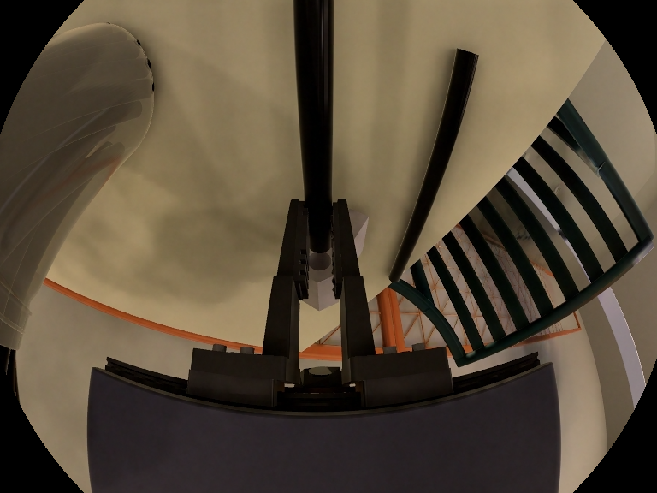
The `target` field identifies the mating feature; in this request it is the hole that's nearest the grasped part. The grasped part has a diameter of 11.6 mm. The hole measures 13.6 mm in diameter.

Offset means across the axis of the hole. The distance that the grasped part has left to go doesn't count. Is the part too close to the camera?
Yes.
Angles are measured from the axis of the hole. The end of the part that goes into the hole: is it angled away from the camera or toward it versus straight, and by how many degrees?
Toward the camera, 2°
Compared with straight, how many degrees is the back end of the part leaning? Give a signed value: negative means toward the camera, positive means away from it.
+2°
